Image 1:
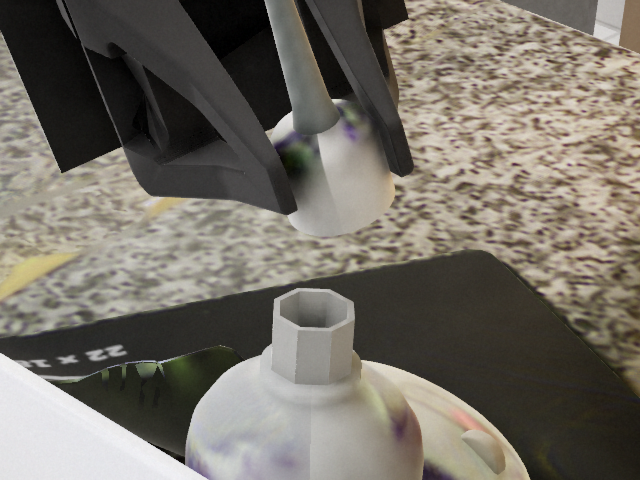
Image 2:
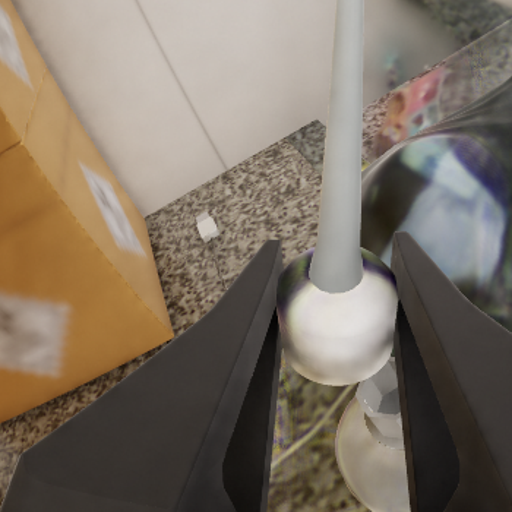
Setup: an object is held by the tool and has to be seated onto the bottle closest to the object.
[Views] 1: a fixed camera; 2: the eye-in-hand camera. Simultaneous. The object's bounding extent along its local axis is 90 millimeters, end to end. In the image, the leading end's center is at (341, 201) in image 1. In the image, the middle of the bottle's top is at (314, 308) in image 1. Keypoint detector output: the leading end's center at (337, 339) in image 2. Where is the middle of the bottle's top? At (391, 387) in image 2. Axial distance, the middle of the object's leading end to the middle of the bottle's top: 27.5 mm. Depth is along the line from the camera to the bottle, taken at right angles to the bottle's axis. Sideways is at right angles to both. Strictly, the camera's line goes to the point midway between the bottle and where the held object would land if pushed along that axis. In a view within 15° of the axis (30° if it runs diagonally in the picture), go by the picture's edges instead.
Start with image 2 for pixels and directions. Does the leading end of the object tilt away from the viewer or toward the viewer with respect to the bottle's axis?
Away

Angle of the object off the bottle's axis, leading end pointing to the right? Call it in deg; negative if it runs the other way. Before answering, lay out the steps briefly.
Leading end at (337, 339)
50 mm back along its center line: (334, 163)
If it were straight, that would be at (238, 176)
The difference has a component of 88.6 px to the right
At about 6.01 px/mm, that's 88.6 / 6.01 = 14.7 mm
Its rear end leans asin(14.7 / 50) = 17° that way, so its leading end points to the left
So: -17
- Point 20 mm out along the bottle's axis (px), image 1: (318, 234)
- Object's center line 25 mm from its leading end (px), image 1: (313, 111)
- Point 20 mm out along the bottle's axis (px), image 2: (369, 350)
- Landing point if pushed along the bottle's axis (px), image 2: (372, 392)
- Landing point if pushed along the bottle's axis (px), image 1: (334, 305)

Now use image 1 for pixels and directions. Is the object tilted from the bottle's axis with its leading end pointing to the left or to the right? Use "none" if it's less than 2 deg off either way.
Right
